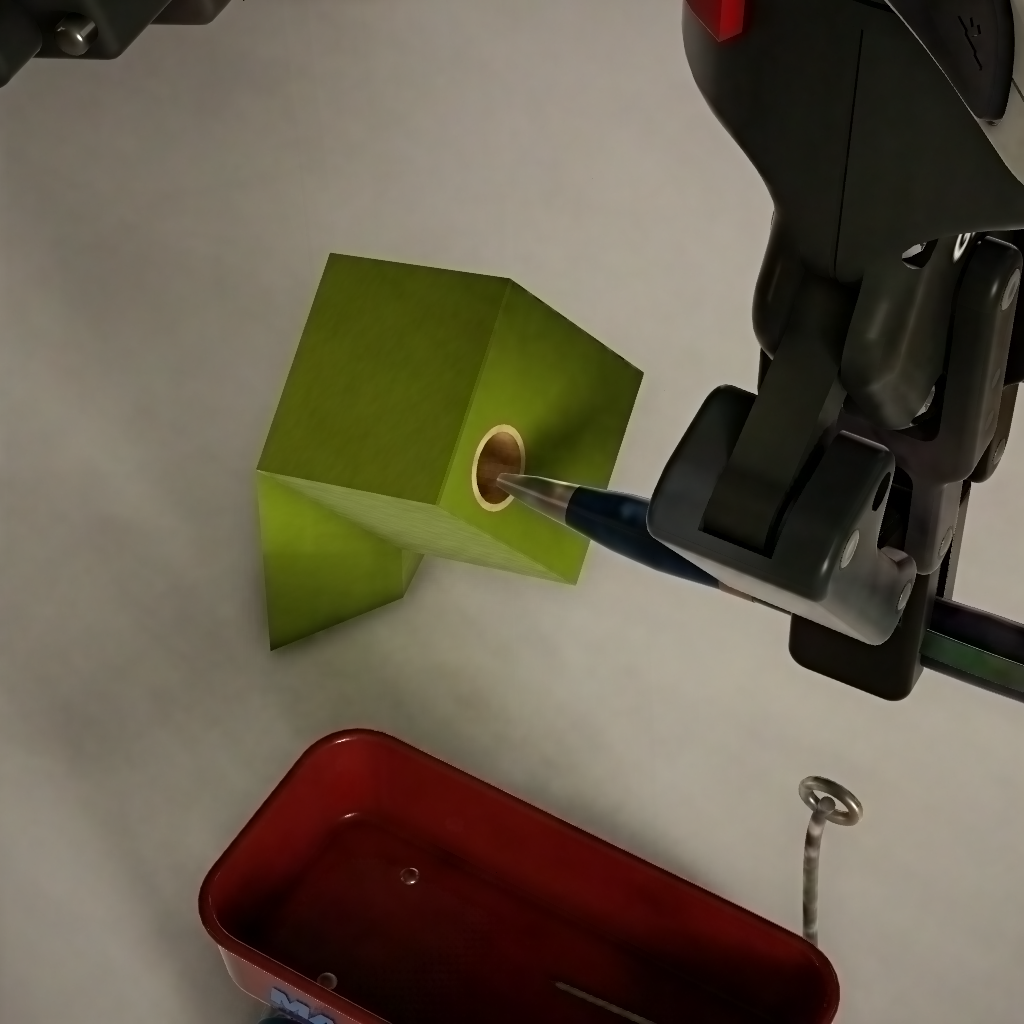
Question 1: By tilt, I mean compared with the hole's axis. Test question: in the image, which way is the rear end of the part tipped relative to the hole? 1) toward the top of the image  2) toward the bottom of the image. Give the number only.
2

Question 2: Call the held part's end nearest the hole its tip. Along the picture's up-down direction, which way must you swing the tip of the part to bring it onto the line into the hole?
Downward

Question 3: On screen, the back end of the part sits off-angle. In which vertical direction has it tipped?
Down

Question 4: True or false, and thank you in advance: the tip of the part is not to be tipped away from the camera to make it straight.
False

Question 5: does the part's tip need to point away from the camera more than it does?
yes

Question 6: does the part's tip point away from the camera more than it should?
no

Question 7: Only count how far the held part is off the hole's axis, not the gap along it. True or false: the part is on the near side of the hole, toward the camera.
True

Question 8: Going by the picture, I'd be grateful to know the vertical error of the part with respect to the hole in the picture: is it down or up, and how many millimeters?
Down, 1.9 mm

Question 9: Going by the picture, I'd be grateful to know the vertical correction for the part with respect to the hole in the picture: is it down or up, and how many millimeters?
Up, 1.9 mm

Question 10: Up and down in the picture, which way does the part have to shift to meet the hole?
Up
